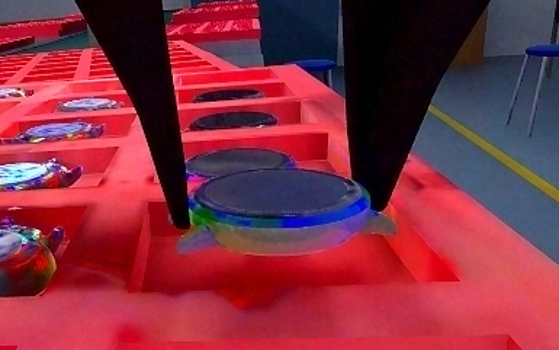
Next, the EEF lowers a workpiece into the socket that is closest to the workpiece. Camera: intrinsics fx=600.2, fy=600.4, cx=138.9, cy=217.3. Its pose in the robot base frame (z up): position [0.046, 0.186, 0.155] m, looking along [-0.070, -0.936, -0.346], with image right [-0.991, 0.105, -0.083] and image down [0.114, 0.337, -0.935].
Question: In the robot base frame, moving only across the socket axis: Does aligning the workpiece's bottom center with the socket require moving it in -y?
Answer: yes
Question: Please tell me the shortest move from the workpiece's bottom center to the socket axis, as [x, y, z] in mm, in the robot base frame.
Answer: [-0.3, -3.3, 0.0]
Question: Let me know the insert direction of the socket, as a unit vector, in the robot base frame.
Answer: [0.00, 0.00, -1.00]
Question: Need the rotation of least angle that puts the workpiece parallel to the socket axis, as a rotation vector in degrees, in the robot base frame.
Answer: [-1, 0, 0]
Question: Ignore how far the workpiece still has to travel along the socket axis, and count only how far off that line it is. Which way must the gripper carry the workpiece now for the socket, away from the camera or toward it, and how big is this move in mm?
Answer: Away from the camera, 3.2 mm.
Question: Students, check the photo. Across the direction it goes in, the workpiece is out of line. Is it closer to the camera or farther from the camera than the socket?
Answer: Closer
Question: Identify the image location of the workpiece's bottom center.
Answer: (275, 232)
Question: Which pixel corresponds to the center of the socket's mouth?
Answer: (272, 234)
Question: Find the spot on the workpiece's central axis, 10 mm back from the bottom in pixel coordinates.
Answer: (275, 193)
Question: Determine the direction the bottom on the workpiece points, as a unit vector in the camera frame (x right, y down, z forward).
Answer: [0.08, 0.94, 0.33]
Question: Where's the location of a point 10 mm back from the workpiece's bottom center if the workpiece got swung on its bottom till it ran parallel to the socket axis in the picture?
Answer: (275, 193)
